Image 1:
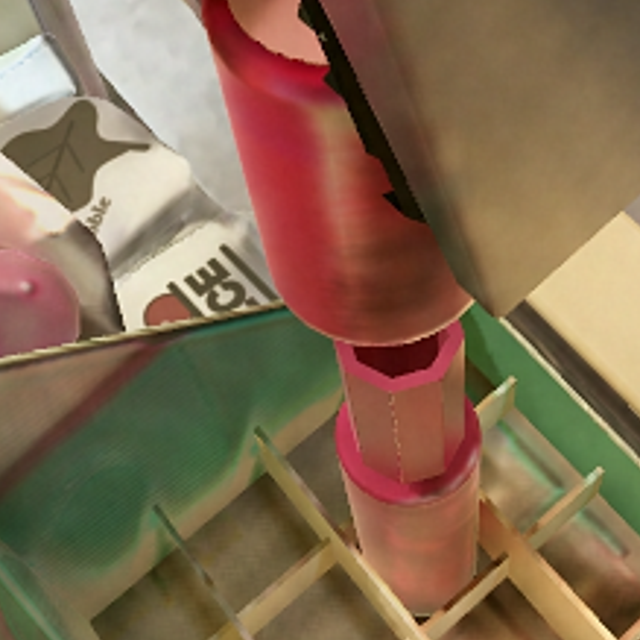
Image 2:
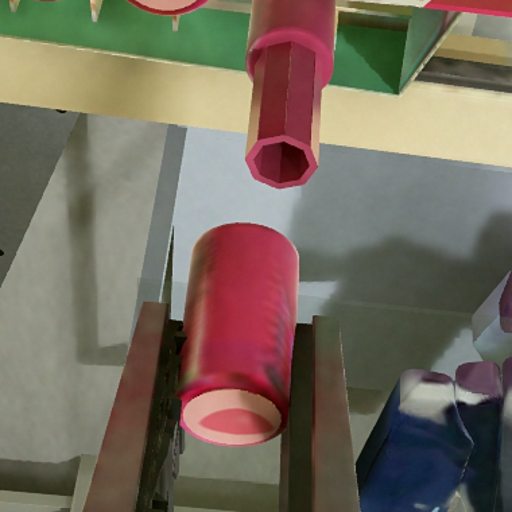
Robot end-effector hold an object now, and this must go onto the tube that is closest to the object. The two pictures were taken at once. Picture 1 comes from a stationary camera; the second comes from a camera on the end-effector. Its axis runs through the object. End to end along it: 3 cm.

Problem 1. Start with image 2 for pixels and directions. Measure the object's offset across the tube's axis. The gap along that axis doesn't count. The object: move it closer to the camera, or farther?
Farther
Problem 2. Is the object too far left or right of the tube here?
left
